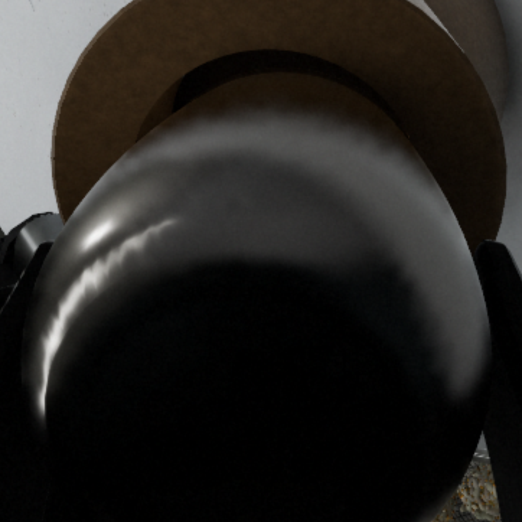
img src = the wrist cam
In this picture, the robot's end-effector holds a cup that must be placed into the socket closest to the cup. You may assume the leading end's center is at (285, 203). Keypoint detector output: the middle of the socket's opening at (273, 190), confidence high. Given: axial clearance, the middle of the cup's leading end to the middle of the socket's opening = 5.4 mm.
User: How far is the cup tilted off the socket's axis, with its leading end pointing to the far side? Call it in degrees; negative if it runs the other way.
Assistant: 4.8

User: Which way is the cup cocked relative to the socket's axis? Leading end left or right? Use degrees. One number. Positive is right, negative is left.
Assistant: -0.4
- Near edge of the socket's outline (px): (304, 53)
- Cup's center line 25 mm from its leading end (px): (276, 253)
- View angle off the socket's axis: 28.2°
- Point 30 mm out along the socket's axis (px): (256, 256)
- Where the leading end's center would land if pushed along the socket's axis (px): (287, 193)
